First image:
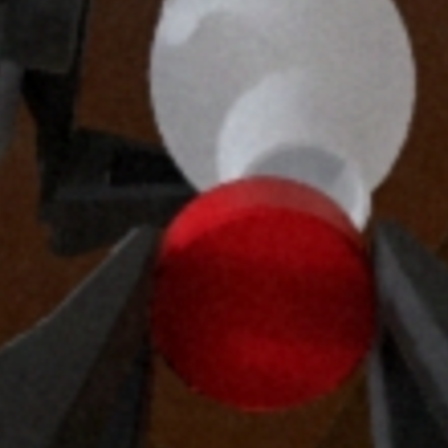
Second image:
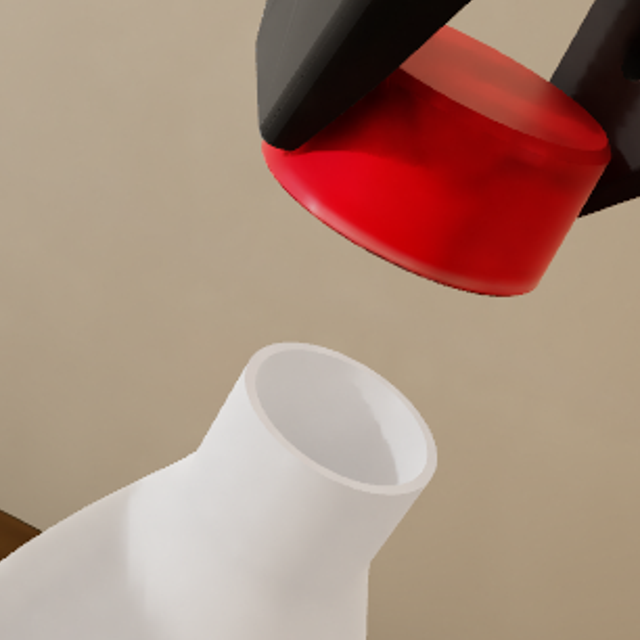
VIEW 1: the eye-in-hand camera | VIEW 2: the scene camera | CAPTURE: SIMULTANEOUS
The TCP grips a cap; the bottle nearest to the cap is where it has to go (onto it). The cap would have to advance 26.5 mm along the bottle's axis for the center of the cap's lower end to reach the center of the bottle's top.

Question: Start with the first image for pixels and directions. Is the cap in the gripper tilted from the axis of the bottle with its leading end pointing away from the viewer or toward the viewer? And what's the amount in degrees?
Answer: Away, 6.2 degrees
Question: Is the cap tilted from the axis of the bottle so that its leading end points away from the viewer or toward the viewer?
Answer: Away
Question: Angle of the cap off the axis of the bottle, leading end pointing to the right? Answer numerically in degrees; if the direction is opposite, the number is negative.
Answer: -0.6
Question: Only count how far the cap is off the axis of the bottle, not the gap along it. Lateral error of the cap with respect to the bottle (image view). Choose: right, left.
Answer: Left
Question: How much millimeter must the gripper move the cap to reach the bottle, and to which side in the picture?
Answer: 7.4 mm to the right
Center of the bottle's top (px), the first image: x=302, y=204
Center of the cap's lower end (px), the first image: x=262, y=274
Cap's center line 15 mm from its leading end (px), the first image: x=264, y=315
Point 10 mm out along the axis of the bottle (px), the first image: x=305, y=227
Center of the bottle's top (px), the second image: x=343, y=414
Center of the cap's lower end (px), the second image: x=401, y=210
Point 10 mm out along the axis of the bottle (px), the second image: x=385, y=348
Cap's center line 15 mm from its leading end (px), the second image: x=472, y=75
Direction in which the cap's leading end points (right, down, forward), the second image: [-0.41, 0.77, 0.49]
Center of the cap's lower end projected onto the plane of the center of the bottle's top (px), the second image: x=286, y=401
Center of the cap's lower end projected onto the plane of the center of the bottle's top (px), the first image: x=260, y=206
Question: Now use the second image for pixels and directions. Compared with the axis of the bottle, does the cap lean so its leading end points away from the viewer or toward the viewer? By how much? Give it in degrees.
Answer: Toward, 5.3 degrees
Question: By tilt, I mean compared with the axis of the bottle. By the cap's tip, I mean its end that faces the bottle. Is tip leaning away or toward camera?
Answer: toward
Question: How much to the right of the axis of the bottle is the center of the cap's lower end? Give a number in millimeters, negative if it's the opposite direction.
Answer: -6.2
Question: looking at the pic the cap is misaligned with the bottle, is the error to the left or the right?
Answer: to the left
